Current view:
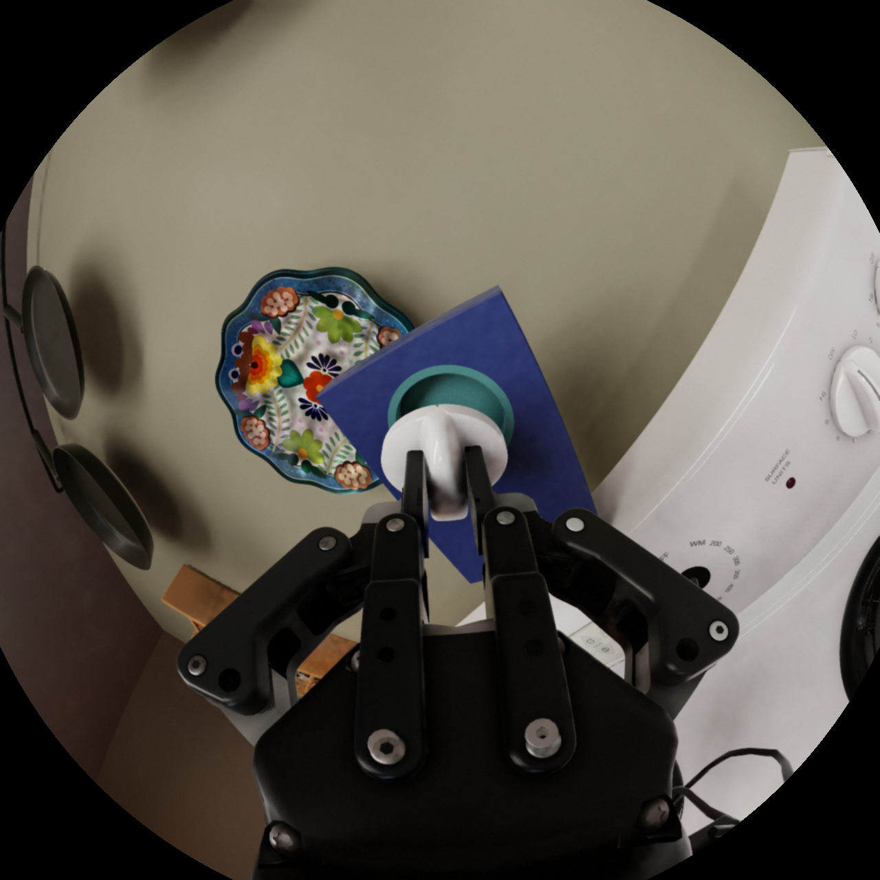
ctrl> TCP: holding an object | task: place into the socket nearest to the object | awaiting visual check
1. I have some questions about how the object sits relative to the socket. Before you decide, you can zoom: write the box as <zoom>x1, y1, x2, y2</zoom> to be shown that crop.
<zoom>340, 290, 590, 540</zoom>
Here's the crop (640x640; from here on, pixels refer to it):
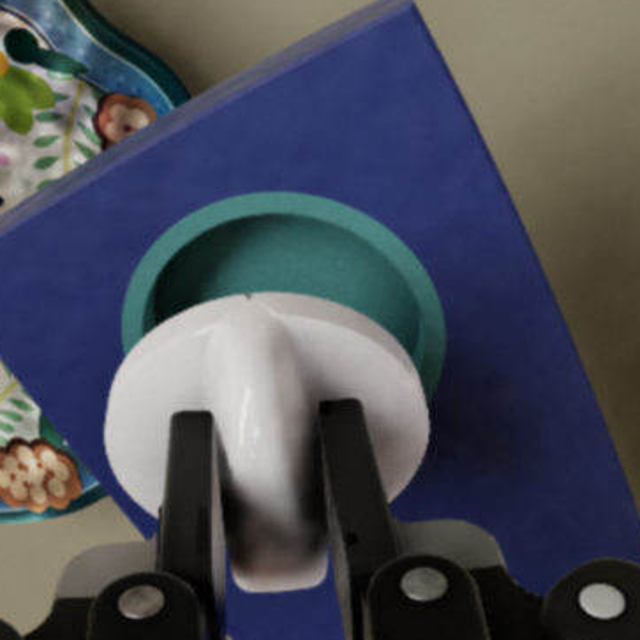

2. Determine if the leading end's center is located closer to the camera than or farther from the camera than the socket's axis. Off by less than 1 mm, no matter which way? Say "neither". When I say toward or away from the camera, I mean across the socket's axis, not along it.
neither

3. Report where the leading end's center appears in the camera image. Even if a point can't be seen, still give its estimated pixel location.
(266, 422)

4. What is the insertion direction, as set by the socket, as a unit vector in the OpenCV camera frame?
[0.10, -0.54, 0.84]

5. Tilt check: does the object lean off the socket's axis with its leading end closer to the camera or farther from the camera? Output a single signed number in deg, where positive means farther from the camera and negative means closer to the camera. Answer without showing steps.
-8

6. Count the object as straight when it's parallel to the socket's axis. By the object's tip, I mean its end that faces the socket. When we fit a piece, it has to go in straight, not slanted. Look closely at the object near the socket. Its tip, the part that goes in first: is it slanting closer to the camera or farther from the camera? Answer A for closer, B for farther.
A

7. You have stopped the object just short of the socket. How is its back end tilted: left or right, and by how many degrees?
Right, 8°

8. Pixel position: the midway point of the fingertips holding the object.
(273, 455)

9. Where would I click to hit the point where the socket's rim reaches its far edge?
(263, 457)

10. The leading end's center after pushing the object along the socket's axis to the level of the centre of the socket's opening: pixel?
(278, 347)

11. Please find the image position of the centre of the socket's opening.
(281, 346)

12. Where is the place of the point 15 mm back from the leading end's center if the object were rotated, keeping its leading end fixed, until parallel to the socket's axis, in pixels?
(256, 481)

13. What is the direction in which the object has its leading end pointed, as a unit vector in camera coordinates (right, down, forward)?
[-0.03, -0.66, 0.75]

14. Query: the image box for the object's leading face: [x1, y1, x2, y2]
[108, 293, 423, 522]

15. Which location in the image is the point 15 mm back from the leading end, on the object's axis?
(270, 492)

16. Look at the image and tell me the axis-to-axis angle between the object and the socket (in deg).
11
